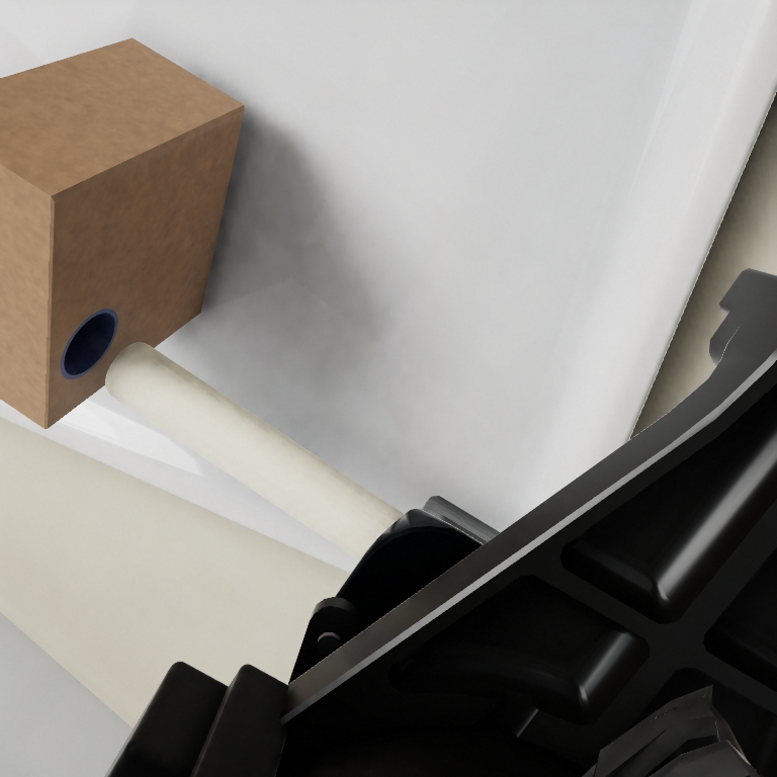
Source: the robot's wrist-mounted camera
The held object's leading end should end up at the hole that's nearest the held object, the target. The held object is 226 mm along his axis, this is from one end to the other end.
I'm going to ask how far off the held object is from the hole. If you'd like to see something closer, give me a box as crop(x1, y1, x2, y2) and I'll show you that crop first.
crop(0, 270, 290, 560)
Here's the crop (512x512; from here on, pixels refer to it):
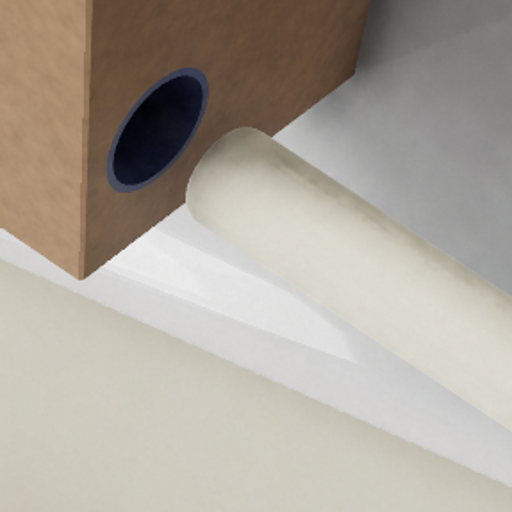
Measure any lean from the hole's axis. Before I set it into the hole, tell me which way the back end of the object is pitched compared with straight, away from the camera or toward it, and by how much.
Away from the camera by 5°
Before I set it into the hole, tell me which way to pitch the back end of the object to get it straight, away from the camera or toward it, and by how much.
Toward the camera by 5°
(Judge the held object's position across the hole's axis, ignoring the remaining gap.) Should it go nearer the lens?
Yes
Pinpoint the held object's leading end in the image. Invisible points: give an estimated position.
(212, 165)
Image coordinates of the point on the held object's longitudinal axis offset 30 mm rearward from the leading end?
(406, 293)
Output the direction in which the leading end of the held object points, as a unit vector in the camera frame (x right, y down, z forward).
[-0.84, -0.55, 0.04]
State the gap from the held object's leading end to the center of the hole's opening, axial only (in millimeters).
6 mm
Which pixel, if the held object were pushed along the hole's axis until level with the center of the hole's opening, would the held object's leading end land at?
(175, 140)
